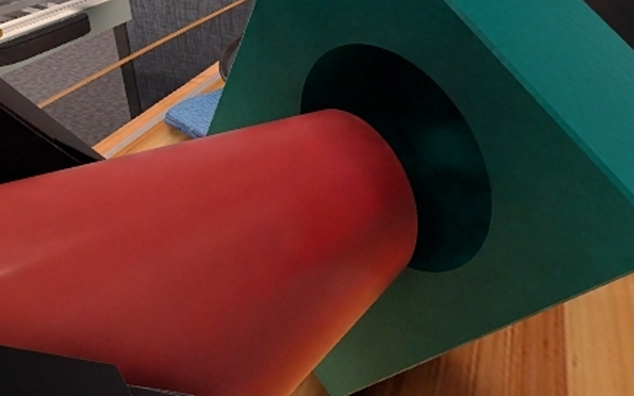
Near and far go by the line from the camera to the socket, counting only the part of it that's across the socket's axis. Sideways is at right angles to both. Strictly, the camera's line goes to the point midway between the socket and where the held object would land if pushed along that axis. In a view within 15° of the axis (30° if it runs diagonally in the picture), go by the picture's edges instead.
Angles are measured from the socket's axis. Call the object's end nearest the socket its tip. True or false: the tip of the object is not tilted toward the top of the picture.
True

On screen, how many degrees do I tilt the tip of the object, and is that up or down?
5°, up

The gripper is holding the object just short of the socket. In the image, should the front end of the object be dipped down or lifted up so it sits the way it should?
up

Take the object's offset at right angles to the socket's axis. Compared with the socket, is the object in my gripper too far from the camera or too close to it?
It's too far from the camera.

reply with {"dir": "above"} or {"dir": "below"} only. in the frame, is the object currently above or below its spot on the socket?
{"dir": "below"}

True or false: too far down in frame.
True

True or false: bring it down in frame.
False

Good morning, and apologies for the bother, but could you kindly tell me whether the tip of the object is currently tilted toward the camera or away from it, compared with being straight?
Away

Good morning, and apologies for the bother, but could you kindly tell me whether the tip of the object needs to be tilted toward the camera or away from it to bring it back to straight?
Toward
